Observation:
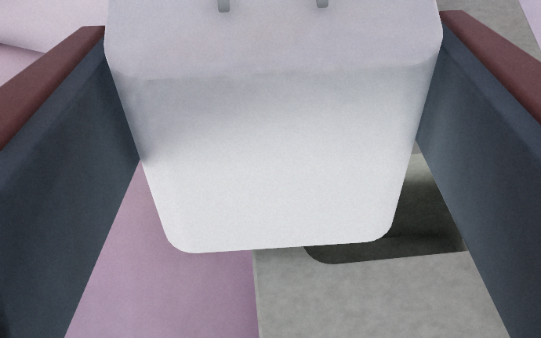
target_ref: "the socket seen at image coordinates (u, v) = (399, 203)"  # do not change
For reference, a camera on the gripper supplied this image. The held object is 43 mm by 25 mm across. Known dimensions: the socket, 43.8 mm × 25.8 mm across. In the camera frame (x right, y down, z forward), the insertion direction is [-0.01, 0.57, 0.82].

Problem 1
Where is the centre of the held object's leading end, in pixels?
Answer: (277, 191)

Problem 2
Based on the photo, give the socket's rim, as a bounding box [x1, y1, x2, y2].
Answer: [291, 147, 516, 267]

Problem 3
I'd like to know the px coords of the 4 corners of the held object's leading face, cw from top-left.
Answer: (166, 144), (378, 132), (397, 242), (164, 257)

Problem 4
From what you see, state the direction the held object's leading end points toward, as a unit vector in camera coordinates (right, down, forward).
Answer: [-0.02, 0.51, 0.86]

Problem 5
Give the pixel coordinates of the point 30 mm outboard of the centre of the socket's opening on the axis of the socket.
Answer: (421, 111)

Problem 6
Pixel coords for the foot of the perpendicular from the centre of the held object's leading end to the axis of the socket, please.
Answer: (407, 168)

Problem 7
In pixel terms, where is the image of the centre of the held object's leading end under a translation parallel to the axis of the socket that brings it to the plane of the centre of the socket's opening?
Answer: (278, 226)

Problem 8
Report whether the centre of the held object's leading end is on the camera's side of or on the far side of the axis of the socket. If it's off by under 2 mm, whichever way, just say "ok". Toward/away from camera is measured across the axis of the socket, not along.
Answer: camera's side

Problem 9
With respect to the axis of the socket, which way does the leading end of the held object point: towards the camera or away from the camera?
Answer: away

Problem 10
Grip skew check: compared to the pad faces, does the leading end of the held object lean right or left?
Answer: left

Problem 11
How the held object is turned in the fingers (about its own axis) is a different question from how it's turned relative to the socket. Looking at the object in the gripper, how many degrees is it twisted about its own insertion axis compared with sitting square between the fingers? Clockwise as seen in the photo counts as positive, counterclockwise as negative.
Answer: -2°

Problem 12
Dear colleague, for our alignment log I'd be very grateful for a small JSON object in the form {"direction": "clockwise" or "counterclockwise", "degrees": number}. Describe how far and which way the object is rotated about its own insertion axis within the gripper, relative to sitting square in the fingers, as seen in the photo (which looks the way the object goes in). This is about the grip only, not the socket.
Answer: {"direction": "counterclockwise", "degrees": 2}

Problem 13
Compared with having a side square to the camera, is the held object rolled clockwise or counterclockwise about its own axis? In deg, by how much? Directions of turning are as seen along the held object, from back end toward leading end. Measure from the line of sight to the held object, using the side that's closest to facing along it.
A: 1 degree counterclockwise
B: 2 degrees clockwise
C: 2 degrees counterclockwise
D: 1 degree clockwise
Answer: C

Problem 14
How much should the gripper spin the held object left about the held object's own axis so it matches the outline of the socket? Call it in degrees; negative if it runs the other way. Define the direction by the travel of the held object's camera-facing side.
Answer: -2

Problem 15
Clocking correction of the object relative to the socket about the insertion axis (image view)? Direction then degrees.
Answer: CCW 2 deg
